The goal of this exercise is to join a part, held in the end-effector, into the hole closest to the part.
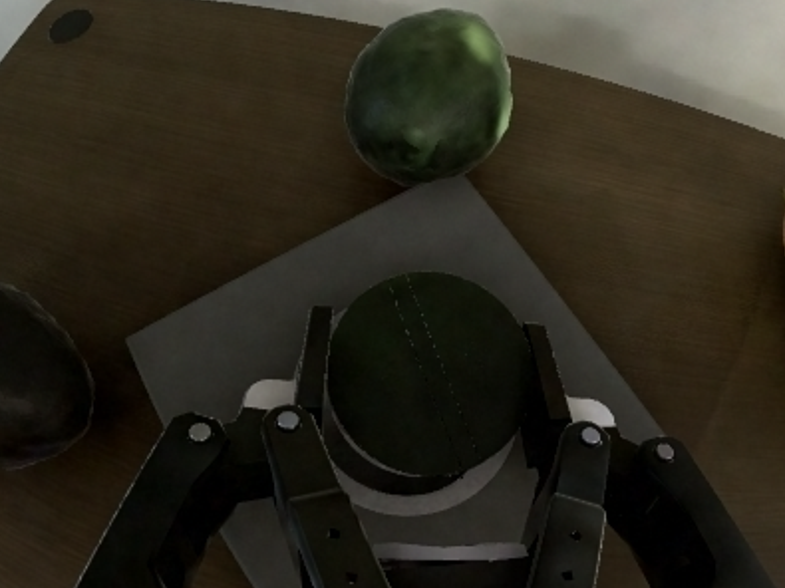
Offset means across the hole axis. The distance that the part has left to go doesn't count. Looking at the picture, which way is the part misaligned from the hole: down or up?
Up
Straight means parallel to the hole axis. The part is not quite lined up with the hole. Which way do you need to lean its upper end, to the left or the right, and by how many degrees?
To the left, 3°
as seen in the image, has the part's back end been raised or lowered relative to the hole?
it's been lowered.
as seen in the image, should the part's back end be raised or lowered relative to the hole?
it should be raised.
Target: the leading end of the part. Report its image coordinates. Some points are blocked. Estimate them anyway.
(421, 383)
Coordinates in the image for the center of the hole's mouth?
(406, 400)
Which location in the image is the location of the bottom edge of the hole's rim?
(404, 495)
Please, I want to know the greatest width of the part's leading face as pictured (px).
186 px
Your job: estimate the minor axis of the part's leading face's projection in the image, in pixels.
179 px
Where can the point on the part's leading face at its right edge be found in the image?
(511, 387)
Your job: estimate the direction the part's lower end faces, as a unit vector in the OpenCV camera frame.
[-0.19, 0.42, 0.89]
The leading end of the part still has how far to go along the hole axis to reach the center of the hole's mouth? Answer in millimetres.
Can't tell exactly when looking along the axis: probably 2 to 20 mm. A look from the side would help.
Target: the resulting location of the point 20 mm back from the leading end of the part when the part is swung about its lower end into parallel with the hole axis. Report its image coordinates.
(428, 366)
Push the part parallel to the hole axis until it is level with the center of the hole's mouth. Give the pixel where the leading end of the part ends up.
(419, 387)
